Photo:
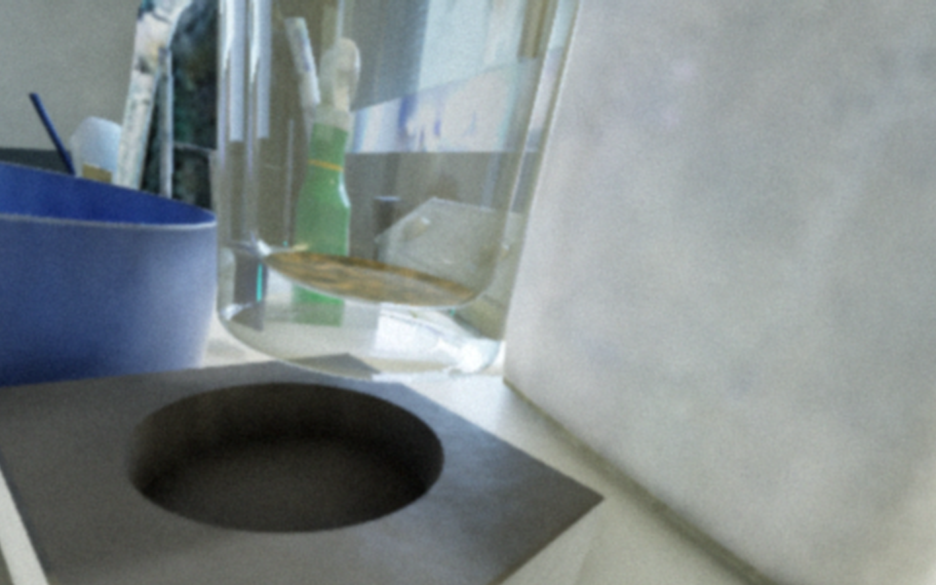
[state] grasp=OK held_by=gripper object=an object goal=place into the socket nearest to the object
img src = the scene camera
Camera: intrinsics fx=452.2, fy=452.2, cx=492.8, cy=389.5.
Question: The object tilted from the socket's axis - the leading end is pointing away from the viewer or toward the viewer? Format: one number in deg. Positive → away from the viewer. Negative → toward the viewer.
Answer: 0
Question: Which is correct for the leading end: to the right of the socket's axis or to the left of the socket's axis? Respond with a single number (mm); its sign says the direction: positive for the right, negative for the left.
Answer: 9
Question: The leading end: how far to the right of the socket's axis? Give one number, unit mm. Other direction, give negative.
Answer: 9
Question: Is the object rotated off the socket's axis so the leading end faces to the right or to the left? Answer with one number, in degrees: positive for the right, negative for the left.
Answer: 0
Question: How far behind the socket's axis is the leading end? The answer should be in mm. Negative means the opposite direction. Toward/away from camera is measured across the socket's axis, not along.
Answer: 7
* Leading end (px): (369, 335)
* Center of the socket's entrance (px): (304, 438)
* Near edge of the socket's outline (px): (283, 533)
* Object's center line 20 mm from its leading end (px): (384, 215)
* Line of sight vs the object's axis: 73 deg
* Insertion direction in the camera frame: [-0.22, 0.91, 0.34]
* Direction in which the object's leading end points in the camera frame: [-0.22, 0.91, 0.35]
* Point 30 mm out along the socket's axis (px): (319, 255)
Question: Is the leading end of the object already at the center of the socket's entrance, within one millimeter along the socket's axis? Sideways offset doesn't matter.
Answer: No
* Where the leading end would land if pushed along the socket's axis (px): (358, 423)
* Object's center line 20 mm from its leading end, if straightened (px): (384, 215)
